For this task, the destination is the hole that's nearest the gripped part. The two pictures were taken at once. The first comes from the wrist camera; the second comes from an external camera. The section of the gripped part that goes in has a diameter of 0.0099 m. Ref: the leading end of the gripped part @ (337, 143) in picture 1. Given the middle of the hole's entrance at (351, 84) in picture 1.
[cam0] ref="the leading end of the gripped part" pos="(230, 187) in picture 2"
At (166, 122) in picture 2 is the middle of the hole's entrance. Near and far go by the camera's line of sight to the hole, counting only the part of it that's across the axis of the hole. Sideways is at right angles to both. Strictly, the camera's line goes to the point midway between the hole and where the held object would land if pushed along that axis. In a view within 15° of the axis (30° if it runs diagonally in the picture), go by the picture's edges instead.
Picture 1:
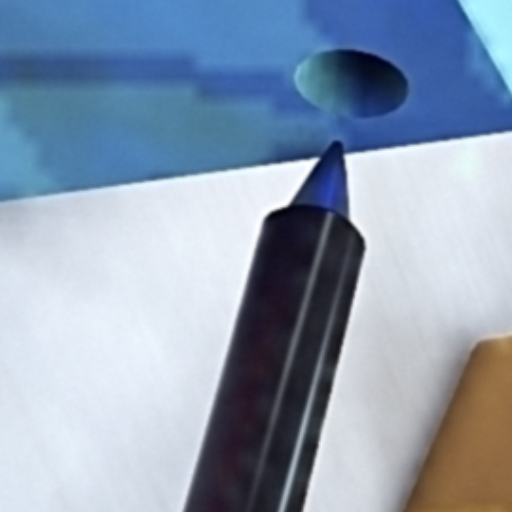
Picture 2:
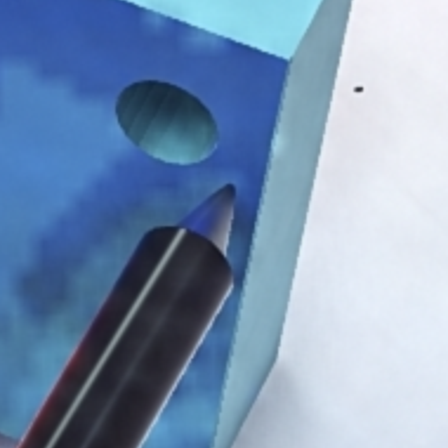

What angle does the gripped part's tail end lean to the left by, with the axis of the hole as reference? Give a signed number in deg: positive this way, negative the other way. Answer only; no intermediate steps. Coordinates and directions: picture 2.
+2

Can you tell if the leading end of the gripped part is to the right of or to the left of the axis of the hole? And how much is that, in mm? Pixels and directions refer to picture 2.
right, 8.5 mm

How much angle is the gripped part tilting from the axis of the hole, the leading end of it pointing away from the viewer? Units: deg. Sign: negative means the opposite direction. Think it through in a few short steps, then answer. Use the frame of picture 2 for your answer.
If it were straight, the gripped part would be seen about 48° from end-on
It's seen about 53° from end-on
Its tail end leans 53 - 48 = 5° away from the viewer, so its leading end points toward the viewer
=> -5

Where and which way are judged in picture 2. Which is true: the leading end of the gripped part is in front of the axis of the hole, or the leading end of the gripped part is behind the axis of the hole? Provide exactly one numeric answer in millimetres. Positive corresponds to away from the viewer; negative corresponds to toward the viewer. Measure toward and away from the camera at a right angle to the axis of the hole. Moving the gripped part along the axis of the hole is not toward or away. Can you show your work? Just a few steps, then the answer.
Picture 2: leading end at (230, 187), hole at (166, 122)
Picture 1: leading end at (337, 143), hole at (351, 84)
Let g be the gap along the axis, d the offset away from picture 2's camera, and s the offset to the right in picture 2
s ≈ 8.5 mm
In picture 2 it looks 2.5 mm out along the axis: 0.74 g + 0.67 d - 0.01 s = 2.5
In picture 1 it looks -0.5 mm across the axis (right is positive): -0.96 d + 0.28 s = -0.5
Solving: g = 0.8 mm, d = 3.0 mm
=> +3.0

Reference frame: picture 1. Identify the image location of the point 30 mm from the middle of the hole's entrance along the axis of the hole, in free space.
(308, 374)

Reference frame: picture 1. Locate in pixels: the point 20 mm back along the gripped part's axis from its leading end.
(291, 322)

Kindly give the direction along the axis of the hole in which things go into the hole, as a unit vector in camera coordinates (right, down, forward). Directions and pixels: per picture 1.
[0.12, -0.81, 0.57]

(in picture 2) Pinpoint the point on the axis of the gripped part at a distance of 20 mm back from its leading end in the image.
(146, 331)

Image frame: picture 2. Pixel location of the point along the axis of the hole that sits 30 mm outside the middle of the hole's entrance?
(52, 330)

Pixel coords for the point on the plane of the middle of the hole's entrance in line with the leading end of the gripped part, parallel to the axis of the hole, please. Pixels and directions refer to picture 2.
(233, 181)

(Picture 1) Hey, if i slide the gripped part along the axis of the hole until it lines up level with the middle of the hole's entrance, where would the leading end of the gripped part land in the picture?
(338, 137)

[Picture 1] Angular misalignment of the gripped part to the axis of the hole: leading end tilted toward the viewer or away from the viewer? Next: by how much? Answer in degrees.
0 degrees
